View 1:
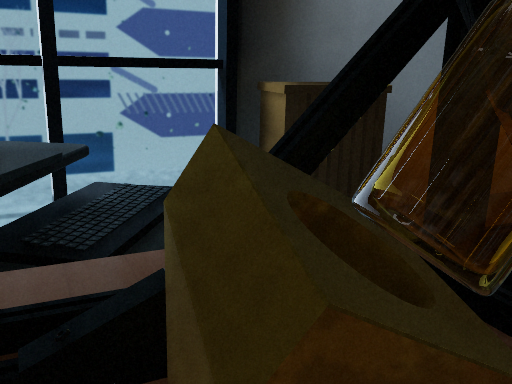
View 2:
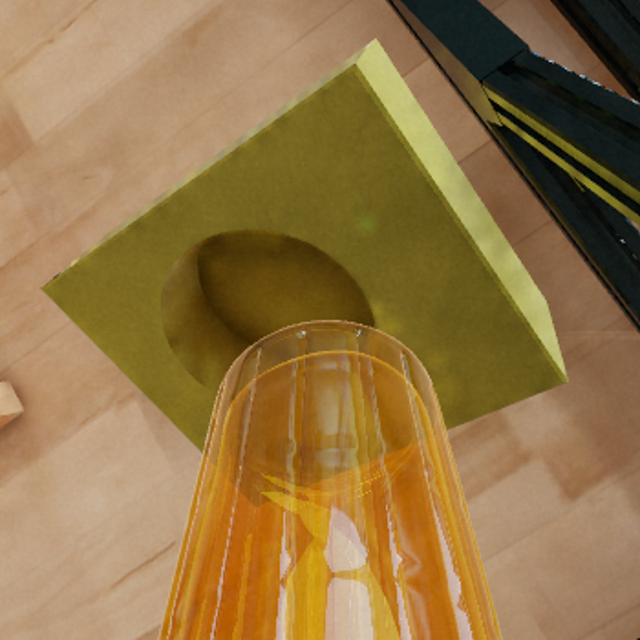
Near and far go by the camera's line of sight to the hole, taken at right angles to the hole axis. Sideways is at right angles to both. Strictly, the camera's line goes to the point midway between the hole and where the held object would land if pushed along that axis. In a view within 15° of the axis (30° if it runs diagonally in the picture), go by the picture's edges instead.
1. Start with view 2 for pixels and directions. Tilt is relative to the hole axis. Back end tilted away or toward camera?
toward
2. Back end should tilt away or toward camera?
away
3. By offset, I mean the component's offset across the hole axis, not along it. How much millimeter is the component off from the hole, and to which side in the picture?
23 mm to the right
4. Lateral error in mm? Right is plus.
23 mm
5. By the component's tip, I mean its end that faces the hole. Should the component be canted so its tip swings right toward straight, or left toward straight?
Right
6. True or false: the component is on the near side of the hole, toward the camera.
False
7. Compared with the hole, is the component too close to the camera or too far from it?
Too far
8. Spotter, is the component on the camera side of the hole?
No
